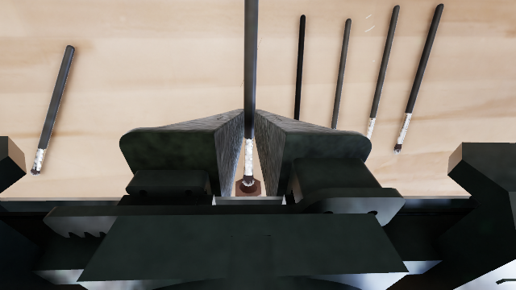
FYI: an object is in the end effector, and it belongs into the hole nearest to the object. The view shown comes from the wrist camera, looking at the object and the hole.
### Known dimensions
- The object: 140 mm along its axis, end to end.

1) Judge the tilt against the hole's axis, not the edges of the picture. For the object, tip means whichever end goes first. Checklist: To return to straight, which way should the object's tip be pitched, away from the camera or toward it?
The tip should be pitched 9.6° away from the camera.
